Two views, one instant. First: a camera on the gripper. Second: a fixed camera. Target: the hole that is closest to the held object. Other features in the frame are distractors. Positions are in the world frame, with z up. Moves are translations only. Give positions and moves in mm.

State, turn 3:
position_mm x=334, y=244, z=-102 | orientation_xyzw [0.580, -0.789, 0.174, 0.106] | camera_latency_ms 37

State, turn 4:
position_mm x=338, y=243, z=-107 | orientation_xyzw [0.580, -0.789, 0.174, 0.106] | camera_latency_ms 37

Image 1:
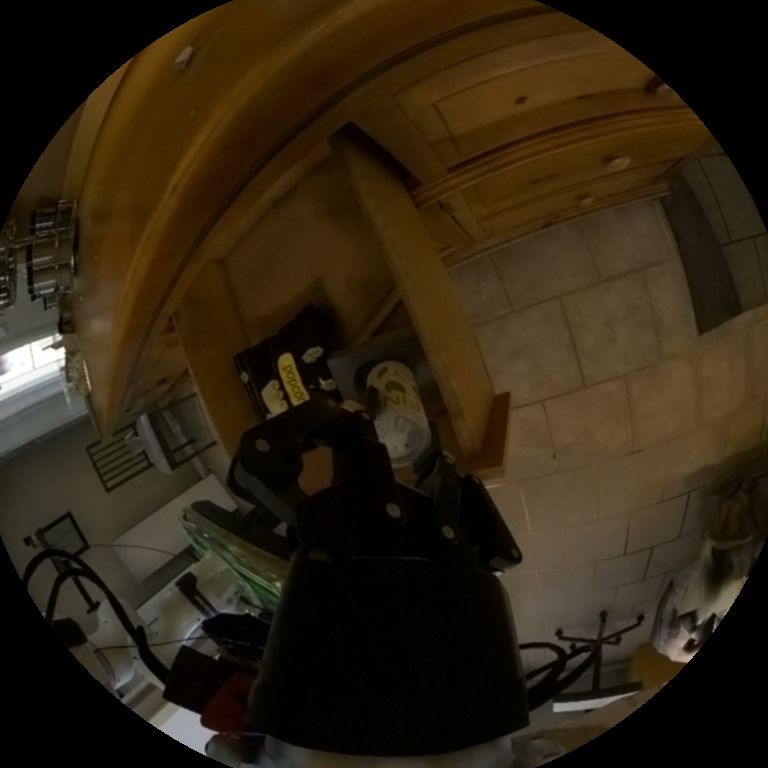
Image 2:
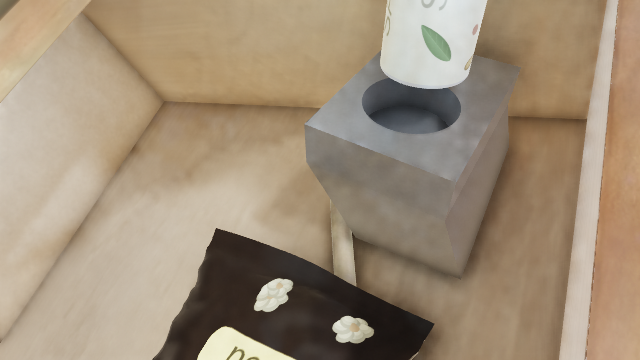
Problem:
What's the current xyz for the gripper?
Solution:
x=338, y=243, z=-107

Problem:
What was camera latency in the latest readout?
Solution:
37 ms

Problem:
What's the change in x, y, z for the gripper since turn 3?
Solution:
x=4, y=-1, z=-5
